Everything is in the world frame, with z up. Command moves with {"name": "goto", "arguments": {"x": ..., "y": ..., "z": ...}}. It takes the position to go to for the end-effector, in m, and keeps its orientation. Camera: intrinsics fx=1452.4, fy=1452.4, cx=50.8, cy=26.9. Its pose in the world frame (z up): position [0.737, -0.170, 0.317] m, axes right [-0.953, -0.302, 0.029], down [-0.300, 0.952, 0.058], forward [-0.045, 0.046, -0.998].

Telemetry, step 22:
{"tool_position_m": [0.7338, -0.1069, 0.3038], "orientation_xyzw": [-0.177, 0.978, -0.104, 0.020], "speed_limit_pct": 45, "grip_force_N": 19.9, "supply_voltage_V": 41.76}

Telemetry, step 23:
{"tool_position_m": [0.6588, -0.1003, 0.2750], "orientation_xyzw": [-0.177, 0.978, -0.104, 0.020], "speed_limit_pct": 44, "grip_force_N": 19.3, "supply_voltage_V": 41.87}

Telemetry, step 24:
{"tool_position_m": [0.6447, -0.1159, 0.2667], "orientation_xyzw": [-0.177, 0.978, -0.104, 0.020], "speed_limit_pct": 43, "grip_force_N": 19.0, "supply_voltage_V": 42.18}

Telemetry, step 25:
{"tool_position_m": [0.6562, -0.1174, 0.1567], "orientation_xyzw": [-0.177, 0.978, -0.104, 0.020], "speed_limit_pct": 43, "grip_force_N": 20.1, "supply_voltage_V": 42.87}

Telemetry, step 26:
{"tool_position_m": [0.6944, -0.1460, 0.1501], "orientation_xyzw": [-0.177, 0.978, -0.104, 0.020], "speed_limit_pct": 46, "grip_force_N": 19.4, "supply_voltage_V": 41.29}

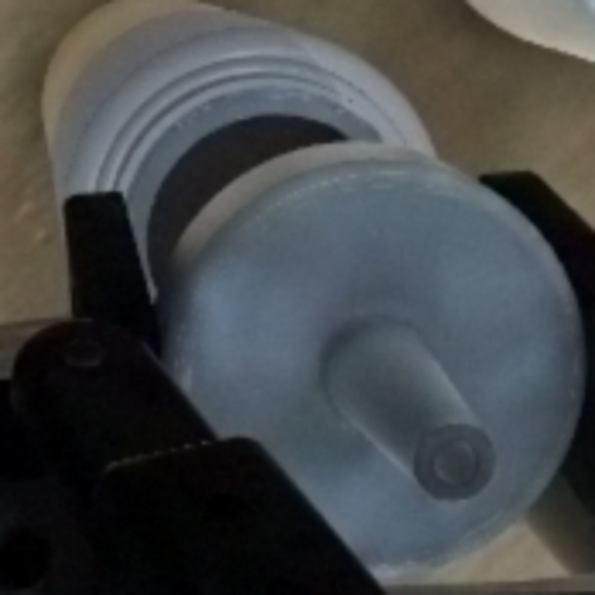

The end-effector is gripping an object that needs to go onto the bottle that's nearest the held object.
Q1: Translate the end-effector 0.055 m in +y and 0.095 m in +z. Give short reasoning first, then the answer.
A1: Now at [0.6944, -0.1460, 0.1501]
Move by [0.0000, 0.0550, 0.0950]
x: 0.6944 + 0.0000 = 0.6944
y: -0.1460 + 0.0550 = -0.0910
z: 0.1501 + 0.0950 = 0.2451
So: {"name": "goto", "arguments": {"x": 0.6944, "y": -0.0910, "z": 0.2451}}
